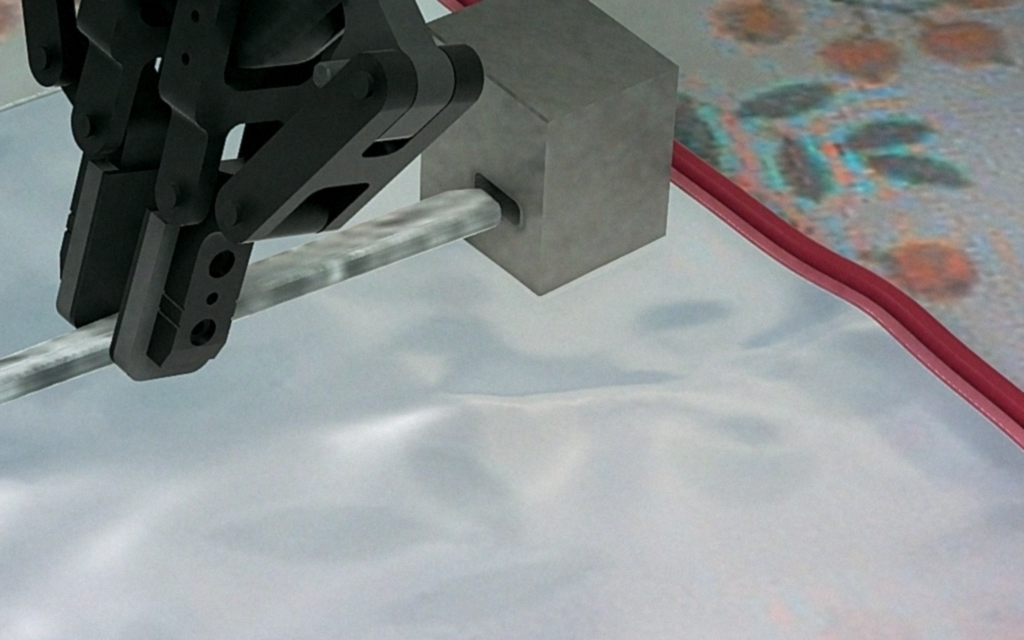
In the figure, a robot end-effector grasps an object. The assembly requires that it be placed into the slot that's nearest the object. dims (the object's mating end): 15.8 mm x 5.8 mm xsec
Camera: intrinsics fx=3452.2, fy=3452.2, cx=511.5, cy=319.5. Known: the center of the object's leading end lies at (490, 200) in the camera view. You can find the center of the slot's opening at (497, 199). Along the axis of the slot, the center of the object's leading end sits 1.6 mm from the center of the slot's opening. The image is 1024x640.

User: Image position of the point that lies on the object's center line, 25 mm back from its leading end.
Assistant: (399, 234)
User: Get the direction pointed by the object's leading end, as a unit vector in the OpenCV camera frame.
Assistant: [0.78, -0.31, 0.54]
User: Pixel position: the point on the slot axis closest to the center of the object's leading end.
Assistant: (491, 201)
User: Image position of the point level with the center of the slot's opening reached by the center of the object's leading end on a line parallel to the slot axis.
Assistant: (496, 198)
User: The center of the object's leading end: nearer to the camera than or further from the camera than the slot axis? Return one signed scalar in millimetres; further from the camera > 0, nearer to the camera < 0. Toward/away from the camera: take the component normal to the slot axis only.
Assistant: 0.3
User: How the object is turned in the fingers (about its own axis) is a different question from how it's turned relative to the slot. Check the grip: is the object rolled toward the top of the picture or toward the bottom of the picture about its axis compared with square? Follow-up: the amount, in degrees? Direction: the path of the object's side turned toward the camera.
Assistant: 14.6 degrees up
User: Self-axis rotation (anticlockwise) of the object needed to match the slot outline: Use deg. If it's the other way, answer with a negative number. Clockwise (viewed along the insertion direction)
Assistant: -14.9
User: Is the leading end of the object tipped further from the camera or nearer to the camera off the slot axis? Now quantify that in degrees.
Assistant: 3.2 degrees further
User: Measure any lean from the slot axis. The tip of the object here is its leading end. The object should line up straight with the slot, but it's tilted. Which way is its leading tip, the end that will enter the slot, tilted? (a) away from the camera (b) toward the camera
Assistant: a
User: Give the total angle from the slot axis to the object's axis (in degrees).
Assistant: 4.1
